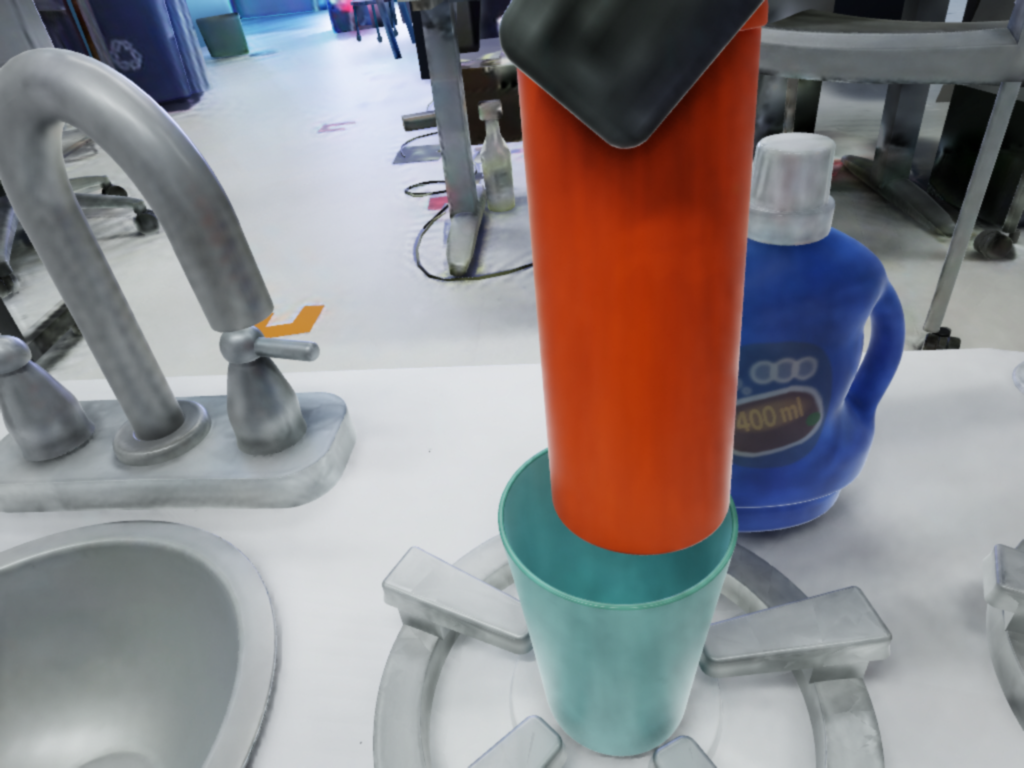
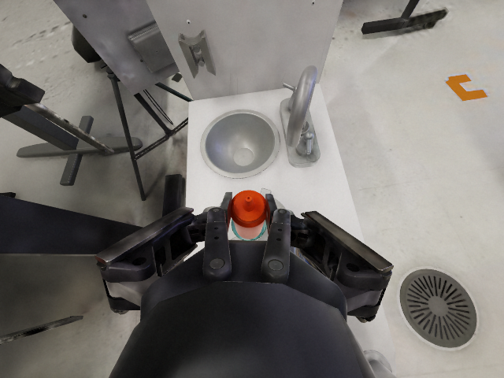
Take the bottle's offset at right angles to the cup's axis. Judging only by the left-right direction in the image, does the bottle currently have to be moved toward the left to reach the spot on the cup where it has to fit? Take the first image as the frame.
Yes

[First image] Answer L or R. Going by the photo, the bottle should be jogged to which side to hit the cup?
L

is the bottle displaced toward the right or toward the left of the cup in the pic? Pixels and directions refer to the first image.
toward the right

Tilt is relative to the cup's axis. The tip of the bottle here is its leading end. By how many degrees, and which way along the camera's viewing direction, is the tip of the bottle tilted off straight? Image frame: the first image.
6° toward the camera

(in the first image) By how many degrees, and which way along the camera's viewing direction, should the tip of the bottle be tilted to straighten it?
6° away from the camera
